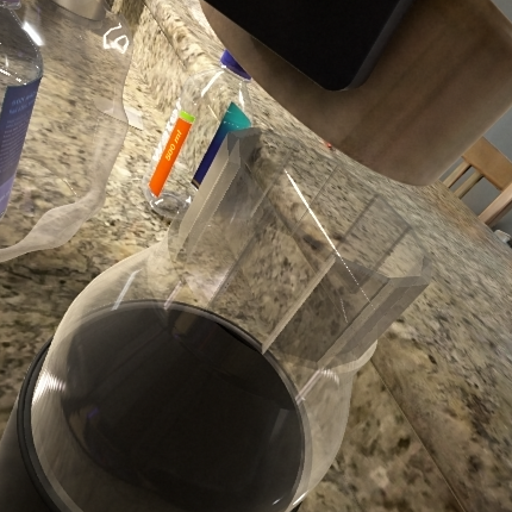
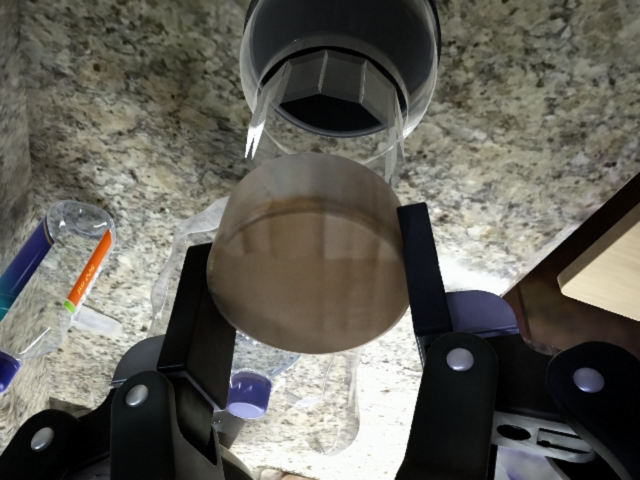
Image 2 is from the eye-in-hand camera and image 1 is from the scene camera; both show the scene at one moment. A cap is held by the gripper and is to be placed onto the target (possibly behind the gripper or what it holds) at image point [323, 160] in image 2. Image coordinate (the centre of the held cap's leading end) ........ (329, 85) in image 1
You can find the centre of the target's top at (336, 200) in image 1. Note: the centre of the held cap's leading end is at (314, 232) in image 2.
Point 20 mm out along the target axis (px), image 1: (408, 99)
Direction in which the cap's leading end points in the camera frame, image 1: [-0.58, 0.61, 0.54]
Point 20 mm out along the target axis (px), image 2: (315, 209)
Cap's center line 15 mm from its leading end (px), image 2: (311, 269)
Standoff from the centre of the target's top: 14 mm
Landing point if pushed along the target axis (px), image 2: (319, 199)
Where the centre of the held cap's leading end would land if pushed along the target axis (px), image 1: (289, 152)

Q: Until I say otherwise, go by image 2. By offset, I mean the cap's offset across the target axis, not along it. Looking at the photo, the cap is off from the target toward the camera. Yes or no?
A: No

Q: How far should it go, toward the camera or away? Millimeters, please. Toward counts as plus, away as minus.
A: +14 mm

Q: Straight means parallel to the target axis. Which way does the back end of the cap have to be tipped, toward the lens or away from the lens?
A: Away from the lens

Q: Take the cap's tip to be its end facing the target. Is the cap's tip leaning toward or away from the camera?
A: It's leaning away from the camera.
